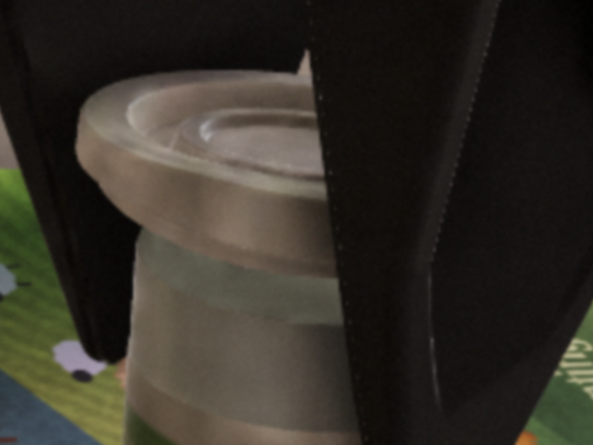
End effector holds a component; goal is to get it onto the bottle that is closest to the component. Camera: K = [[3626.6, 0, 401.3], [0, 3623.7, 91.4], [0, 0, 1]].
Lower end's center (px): [291, 207]
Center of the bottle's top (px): [311, 252]
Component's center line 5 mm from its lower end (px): [299, 149]
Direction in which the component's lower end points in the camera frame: [-0.14, 0.93, 0.33]
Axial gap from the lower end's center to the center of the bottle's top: 4.1 mm
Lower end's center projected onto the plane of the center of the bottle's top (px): [287, 255]
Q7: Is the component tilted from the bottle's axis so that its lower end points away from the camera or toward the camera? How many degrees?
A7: Toward, 1°
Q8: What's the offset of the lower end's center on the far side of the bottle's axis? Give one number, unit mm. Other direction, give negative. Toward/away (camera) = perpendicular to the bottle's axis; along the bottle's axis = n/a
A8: -1.1
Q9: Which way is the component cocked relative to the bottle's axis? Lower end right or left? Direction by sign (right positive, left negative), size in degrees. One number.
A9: -3
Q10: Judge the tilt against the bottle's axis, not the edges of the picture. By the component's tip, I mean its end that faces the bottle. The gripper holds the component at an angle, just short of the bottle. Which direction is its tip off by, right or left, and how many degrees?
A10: Left, 3 degrees
